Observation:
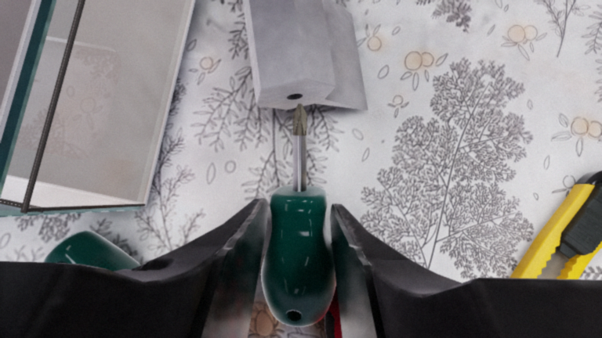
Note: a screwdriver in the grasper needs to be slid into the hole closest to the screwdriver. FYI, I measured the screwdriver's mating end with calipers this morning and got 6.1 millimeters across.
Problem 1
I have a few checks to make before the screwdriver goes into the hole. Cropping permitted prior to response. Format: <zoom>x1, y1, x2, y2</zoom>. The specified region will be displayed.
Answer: <zoom>240, 70, 370, 200</zoom>
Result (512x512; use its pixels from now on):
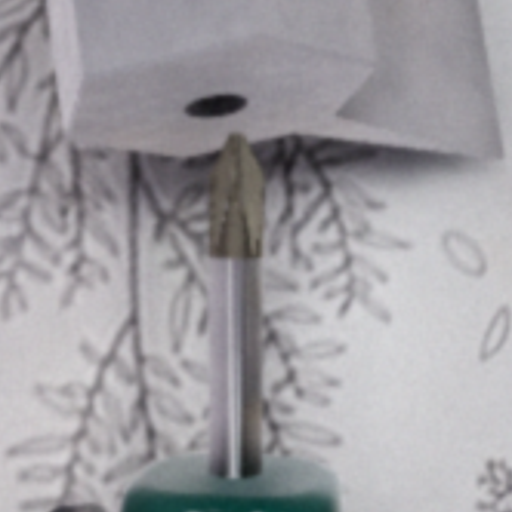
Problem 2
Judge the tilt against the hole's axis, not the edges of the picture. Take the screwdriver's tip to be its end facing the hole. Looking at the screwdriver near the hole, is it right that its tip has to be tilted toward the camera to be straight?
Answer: No
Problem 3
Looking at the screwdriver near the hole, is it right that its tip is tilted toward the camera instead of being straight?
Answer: Yes
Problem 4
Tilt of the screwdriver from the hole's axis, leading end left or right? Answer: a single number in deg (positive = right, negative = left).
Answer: +9
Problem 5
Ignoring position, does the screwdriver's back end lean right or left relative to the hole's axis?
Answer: Left
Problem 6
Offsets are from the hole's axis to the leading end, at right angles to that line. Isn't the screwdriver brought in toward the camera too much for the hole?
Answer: Yes
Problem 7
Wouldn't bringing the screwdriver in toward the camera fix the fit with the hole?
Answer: No
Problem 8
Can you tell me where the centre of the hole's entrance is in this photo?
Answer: [216, 106]
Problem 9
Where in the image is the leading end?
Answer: [237, 133]
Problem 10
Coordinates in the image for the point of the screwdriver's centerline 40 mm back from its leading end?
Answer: [234, 492]
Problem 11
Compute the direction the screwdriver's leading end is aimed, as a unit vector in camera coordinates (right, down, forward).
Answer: [0.01, -0.98, -0.18]
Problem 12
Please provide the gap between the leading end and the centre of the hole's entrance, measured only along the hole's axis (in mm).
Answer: 4.4 mm
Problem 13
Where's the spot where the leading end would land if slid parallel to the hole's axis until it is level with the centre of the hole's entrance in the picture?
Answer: [231, 93]
